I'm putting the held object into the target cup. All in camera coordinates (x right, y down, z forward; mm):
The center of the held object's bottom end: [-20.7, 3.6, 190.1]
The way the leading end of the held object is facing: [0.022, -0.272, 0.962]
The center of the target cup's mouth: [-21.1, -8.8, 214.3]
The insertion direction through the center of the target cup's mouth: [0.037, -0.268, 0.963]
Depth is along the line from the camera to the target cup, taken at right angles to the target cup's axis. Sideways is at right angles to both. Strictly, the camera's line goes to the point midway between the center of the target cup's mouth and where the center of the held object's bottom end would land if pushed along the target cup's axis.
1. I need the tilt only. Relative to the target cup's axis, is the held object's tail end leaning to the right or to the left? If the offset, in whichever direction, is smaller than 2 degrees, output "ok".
ok

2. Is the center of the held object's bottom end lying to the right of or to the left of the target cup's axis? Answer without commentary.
right

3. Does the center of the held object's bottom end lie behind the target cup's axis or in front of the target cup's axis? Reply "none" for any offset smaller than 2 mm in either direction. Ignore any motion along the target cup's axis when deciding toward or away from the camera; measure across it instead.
behind
